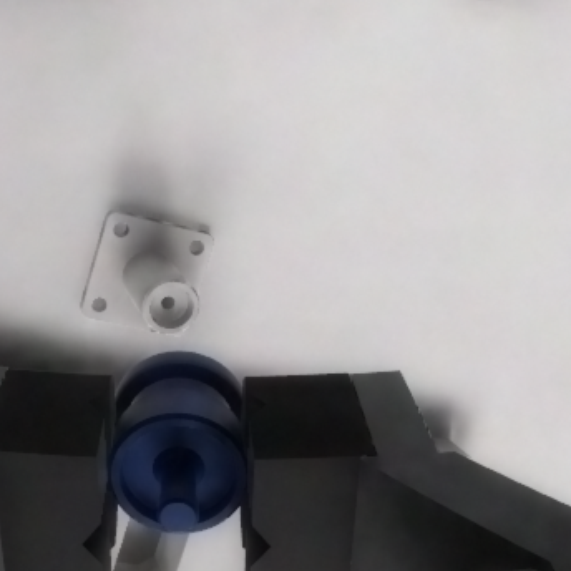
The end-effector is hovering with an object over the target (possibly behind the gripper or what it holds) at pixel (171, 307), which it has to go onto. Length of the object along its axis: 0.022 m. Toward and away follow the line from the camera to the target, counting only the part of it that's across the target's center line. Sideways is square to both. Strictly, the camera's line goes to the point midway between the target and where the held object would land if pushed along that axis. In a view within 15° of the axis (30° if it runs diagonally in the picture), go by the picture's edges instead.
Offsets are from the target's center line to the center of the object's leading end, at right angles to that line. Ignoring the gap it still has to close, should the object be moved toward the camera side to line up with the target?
No
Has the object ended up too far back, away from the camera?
No
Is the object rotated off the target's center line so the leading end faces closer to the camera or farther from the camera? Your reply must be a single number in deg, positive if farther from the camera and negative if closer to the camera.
9
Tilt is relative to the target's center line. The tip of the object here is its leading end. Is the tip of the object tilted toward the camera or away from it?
away
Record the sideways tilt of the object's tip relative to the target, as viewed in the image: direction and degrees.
Right, 12°
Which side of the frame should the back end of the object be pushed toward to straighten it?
Right
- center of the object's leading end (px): (180, 410)
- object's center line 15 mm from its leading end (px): (178, 476)
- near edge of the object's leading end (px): (145, 356)
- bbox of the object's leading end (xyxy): [113, 349, 247, 467]
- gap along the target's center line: 32.9 mm
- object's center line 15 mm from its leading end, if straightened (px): (221, 476)
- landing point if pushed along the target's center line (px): (120, 310)
